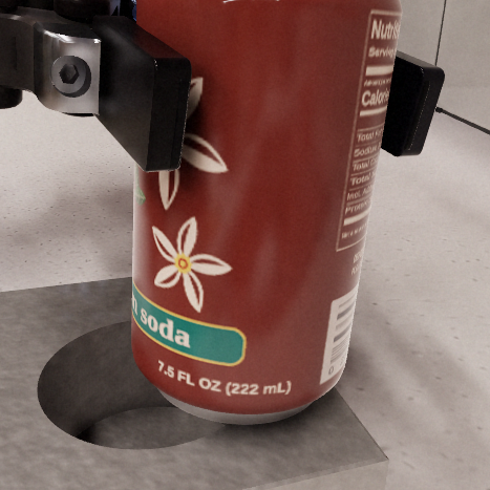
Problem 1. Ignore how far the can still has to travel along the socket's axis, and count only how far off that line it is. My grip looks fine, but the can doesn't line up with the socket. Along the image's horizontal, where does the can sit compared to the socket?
To the right of it.

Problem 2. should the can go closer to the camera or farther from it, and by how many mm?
farther from the camera, 2.4 mm

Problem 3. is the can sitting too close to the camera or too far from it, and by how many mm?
too close to the camera, 2.4 mm

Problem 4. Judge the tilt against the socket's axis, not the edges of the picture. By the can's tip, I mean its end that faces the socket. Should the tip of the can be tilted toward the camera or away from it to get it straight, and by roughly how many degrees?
Away from the camera, 2°

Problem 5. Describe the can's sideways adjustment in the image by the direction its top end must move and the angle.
Left, 3°

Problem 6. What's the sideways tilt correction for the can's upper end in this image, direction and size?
Left, 3°
